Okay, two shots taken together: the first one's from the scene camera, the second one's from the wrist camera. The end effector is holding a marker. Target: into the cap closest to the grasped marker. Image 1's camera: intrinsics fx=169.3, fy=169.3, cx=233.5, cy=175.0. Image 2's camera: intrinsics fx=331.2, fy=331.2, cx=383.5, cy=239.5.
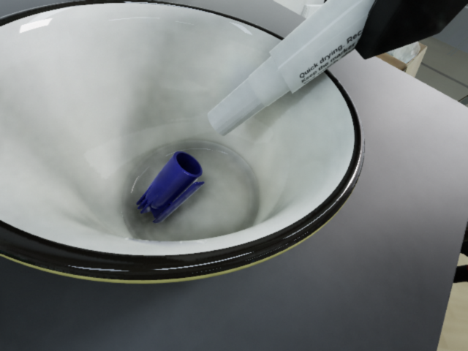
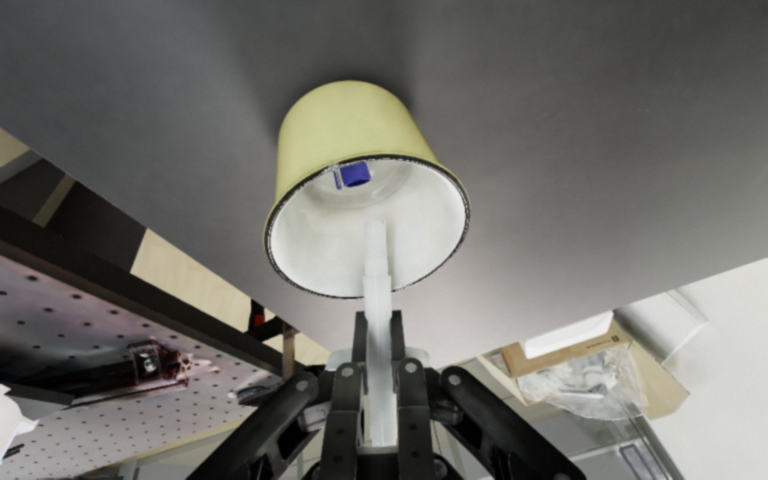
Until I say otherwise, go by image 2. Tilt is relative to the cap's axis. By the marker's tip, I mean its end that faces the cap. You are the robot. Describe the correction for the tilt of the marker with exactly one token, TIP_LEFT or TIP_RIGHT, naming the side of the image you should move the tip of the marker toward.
TIP_LEFT
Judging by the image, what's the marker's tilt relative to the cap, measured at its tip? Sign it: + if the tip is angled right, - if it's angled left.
12°
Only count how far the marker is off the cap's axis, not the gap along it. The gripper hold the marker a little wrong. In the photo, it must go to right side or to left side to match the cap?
Left side
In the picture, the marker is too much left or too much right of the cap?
Too much right
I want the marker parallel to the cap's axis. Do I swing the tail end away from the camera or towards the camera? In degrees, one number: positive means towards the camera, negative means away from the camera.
0
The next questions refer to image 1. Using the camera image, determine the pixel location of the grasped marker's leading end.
(217, 123)
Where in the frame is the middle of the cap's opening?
(189, 163)
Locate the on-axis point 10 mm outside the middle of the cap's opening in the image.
(201, 149)
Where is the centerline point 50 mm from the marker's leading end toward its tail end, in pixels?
(344, 23)
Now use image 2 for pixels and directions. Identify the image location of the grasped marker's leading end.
(374, 221)
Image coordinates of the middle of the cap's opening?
(358, 183)
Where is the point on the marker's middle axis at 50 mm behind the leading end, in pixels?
(378, 312)
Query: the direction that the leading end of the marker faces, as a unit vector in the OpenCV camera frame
[-0.04, -1.00, 0.02]
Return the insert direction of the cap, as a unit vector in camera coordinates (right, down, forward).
[-0.26, -0.97, 0.02]
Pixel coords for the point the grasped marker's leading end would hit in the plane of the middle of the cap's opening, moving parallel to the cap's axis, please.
(363, 181)
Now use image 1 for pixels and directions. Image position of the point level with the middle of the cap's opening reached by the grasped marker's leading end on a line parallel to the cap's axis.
(187, 158)
